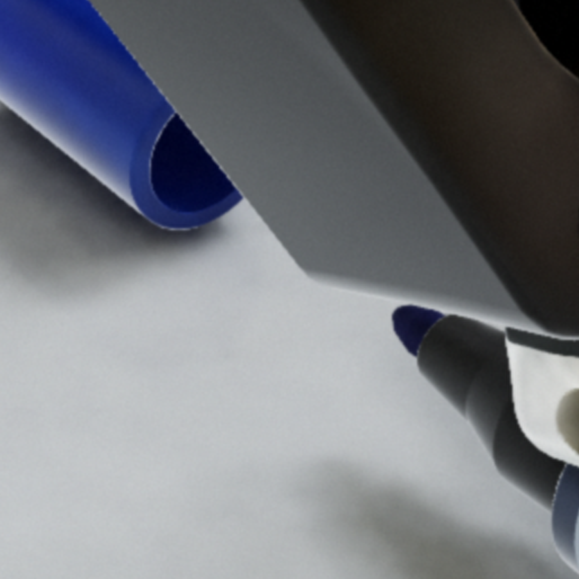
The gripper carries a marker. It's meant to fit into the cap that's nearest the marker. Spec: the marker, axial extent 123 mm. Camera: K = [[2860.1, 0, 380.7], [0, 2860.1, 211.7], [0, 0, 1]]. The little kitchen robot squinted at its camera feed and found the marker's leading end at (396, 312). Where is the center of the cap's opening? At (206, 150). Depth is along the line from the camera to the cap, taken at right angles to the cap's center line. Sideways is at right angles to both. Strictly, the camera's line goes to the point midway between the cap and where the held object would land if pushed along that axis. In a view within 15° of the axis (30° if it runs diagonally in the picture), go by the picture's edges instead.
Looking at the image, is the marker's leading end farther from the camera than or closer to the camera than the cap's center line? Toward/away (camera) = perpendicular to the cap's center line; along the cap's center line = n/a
closer
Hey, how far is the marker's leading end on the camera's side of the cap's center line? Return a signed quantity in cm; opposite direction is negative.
0.31
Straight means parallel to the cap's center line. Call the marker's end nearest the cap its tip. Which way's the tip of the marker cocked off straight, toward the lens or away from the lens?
Away
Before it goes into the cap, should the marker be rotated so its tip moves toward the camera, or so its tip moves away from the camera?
It should be rotated so its tip moves toward the camera.
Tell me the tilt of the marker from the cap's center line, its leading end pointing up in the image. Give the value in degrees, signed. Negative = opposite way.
-1.4
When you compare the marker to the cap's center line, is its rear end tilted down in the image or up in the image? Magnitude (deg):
up, 1.4°
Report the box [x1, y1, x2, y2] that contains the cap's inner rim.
[149, 88, 262, 212]
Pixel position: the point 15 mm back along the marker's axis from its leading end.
(505, 388)
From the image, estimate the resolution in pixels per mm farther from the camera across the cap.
7.0
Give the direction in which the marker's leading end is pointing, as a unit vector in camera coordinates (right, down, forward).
[-0.62, -0.41, 0.66]
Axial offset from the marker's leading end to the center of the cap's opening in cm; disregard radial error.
3.39 cm
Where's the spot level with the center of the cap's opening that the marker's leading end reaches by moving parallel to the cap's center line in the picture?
(179, 150)
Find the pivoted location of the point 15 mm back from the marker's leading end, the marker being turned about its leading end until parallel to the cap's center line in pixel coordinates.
(504, 393)
